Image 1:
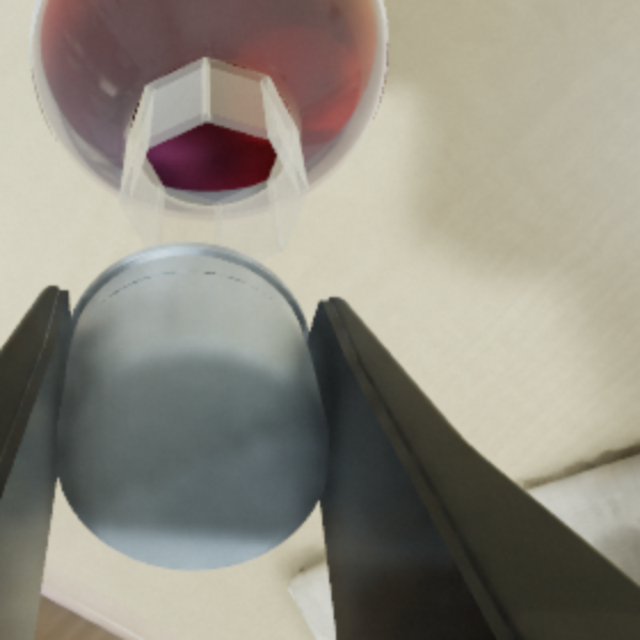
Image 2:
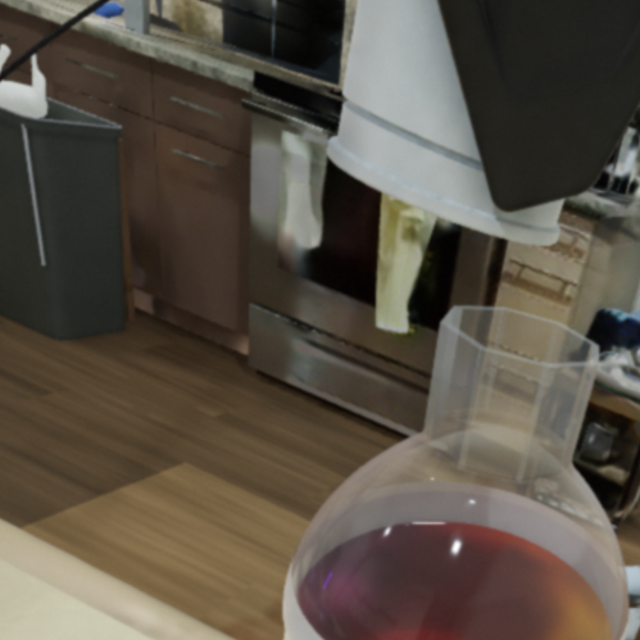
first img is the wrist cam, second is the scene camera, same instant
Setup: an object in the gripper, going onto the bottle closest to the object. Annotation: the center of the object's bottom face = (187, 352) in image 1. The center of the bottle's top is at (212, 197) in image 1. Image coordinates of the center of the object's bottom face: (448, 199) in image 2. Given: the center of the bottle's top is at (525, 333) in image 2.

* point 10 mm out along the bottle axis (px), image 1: (213, 234)
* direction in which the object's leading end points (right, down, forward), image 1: [0.02, -0.33, 0.94]
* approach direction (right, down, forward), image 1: [0.04, -0.42, 0.91]
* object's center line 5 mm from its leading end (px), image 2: (458, 162)
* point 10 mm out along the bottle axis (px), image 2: (540, 270)
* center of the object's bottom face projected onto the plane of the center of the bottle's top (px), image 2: (431, 309)
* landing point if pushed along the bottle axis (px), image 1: (188, 284)

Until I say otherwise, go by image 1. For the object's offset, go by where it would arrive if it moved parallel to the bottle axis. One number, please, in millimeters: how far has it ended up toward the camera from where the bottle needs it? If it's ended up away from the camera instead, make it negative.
-14.1 mm

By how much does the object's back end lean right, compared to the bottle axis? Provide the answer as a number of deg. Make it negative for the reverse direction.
1.2

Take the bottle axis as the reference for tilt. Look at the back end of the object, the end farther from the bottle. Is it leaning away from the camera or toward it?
Toward it

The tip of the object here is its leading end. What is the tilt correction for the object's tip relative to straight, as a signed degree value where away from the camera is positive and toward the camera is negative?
-5.5°

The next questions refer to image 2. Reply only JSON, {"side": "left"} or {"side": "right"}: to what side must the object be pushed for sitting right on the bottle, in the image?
{"side": "right"}

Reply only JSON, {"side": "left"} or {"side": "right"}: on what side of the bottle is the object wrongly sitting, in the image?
{"side": "left"}
